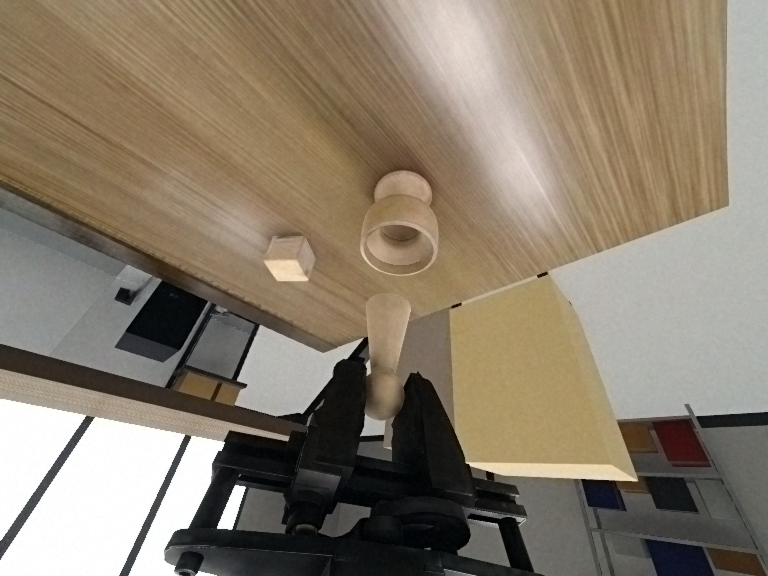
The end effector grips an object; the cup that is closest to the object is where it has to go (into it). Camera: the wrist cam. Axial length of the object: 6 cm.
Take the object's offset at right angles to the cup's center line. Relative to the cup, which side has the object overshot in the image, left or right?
Left
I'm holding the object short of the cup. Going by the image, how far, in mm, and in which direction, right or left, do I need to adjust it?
2.5 mm, right
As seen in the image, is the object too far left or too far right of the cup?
Too far left
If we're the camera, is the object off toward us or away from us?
away from us
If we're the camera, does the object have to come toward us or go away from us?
toward us
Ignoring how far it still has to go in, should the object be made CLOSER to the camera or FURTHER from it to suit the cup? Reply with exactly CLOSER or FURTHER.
CLOSER
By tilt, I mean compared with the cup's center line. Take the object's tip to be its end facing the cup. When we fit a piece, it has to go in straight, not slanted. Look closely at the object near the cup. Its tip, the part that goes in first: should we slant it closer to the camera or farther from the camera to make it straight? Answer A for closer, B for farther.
A
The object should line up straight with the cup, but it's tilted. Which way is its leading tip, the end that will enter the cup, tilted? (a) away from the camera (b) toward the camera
a
